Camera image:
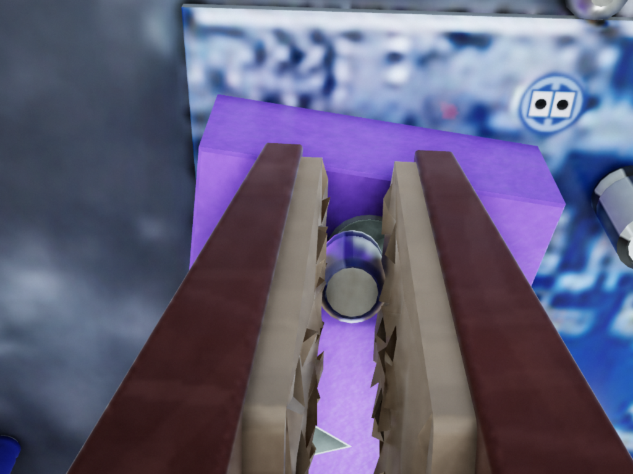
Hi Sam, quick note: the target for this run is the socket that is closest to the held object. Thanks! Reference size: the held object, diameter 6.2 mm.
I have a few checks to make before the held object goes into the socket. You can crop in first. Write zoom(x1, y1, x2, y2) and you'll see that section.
zoom(240, 210, 490, 460)
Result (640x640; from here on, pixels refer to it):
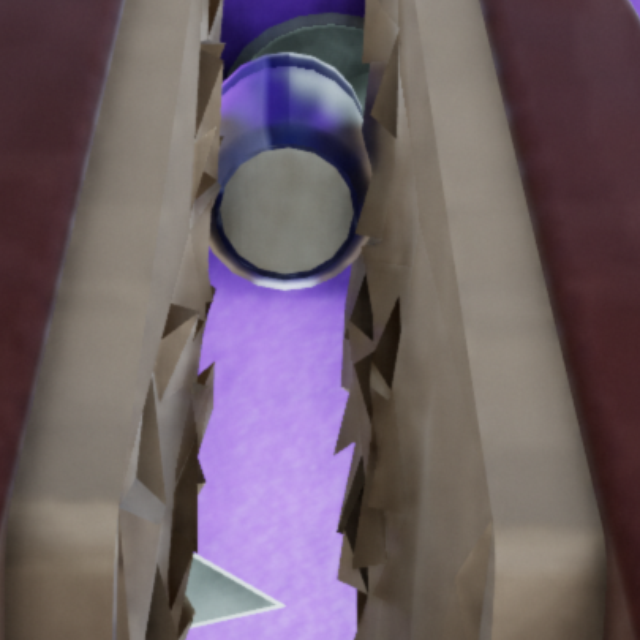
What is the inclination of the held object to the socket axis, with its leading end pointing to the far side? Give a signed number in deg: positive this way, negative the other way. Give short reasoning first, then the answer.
If it were straight, the held object would be seen about 36° from end-on
It's seen about 16° from end-on
Its tail end leans 36 - 16 = 20° to the near side, so its leading end points to the far side
Answer: 20
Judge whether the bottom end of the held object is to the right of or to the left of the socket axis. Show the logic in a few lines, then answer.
Leading end at [286, 123], socket at [327, 100]
Gap along the axis ≈ 1.3 mm
Pushed straight in, it lands at [285, 105]
Its miss has a component of 41.8 px left
Scale that way ≈ 24.37 px/mm
Offset = 41.8 / 24.37 = 1.7 mm
Answer: Left
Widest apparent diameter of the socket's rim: 181 px
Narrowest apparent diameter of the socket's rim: 147 px
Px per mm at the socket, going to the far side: 19.9
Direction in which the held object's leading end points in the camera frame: [0.05, -0.25, 0.97]
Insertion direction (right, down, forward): [0.03, -0.56, 0.83]
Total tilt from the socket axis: 20°
